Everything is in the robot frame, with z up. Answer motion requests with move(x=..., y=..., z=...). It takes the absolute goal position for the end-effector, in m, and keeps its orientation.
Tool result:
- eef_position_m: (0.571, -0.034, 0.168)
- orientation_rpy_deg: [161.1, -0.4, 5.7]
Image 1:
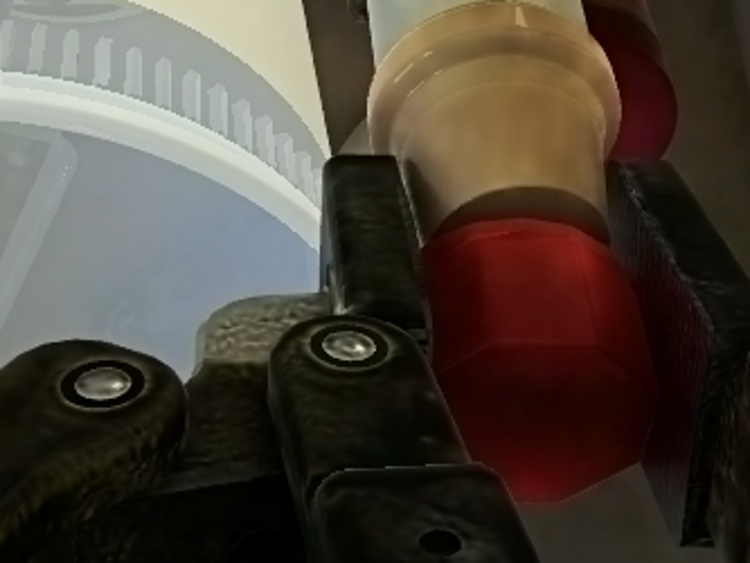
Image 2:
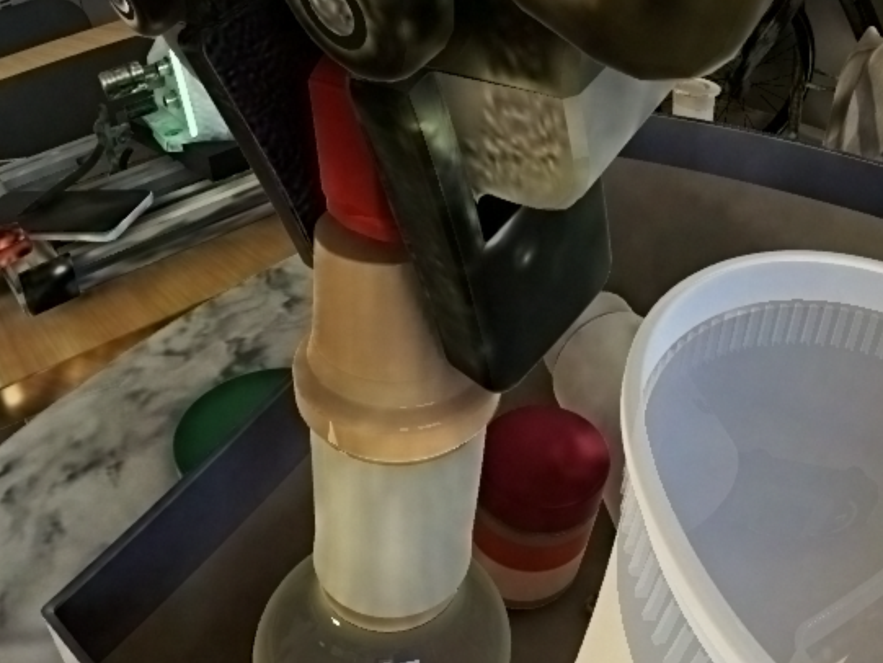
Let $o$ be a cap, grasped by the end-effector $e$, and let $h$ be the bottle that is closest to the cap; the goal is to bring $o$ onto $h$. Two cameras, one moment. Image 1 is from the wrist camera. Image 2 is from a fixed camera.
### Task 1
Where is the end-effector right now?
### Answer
(0.571, -0.034, 0.168)

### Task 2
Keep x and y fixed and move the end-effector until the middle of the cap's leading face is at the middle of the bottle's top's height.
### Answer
move(x=0.571, y=-0.034, z=0.166)
